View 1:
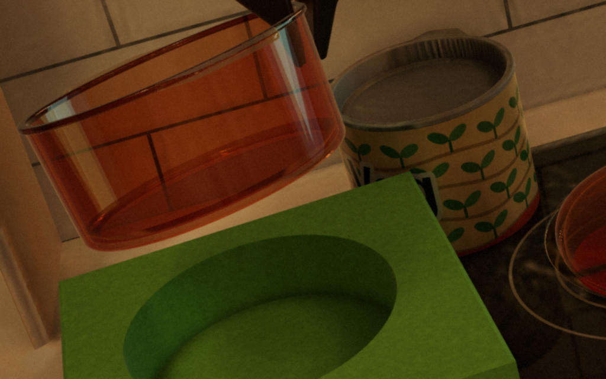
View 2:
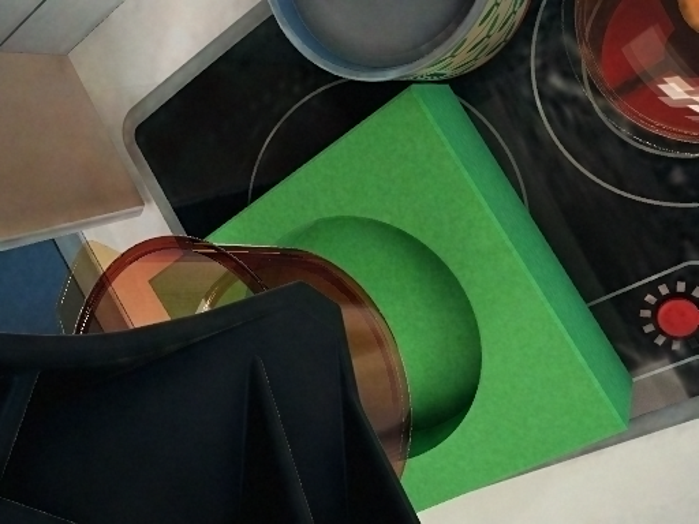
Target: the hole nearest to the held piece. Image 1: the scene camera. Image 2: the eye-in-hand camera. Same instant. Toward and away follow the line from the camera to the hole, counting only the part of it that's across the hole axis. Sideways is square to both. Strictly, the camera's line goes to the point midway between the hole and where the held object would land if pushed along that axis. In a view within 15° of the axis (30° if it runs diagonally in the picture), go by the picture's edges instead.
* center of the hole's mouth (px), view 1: (258, 313)
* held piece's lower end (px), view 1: (217, 190)
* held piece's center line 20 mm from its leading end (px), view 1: (188, 125)
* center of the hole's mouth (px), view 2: (353, 343)
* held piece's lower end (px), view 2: (289, 395)
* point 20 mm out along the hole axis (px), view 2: (327, 365)
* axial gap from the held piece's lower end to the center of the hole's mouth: 42.8 mm
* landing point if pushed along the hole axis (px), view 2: (352, 343)
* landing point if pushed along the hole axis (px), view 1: (257, 313)
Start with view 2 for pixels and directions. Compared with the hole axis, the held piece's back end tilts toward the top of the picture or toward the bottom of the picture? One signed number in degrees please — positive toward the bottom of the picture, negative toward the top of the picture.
-17
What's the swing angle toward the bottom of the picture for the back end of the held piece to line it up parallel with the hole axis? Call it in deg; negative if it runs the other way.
+17
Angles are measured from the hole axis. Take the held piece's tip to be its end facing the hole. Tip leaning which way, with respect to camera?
Toward the camera.
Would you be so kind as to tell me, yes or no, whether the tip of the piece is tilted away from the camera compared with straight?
No
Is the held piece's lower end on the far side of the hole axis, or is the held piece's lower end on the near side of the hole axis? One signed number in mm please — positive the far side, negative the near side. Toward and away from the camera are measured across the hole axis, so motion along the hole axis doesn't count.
+0.4
